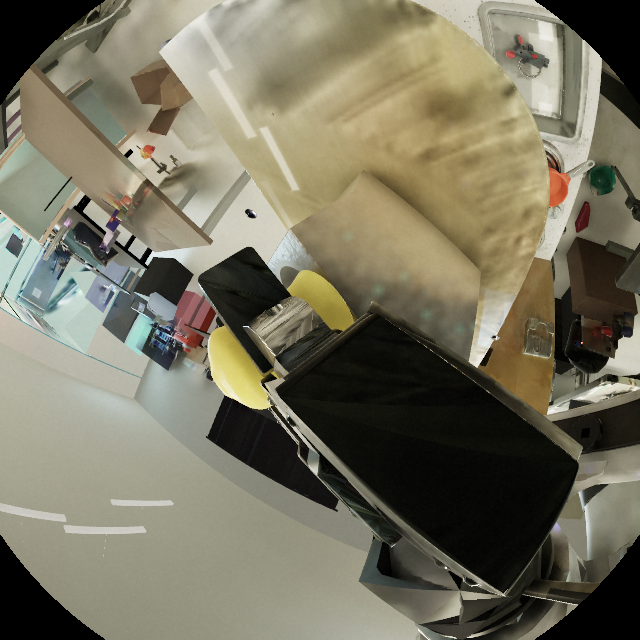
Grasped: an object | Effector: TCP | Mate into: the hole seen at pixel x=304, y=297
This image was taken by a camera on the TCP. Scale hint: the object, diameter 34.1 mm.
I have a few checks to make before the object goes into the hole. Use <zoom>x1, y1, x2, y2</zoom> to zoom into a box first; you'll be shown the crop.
<zoom>180, 190, 510, 520</zoom>
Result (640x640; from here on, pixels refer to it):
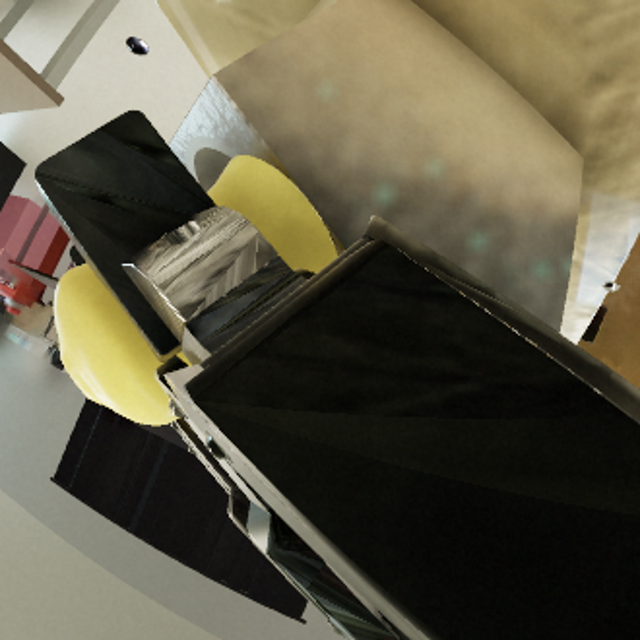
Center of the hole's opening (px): [241, 208]
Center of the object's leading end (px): [281, 228]
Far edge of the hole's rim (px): [225, 225]
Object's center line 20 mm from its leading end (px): [202, 286]
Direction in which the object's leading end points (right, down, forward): [0.75, -0.55, 0.37]
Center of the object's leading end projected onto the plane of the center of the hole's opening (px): [296, 215]
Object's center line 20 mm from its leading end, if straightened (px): [206, 292]
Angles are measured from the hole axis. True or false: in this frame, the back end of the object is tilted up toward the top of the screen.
True
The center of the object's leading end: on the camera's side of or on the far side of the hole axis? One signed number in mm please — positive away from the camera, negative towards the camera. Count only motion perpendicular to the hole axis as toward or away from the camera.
-21
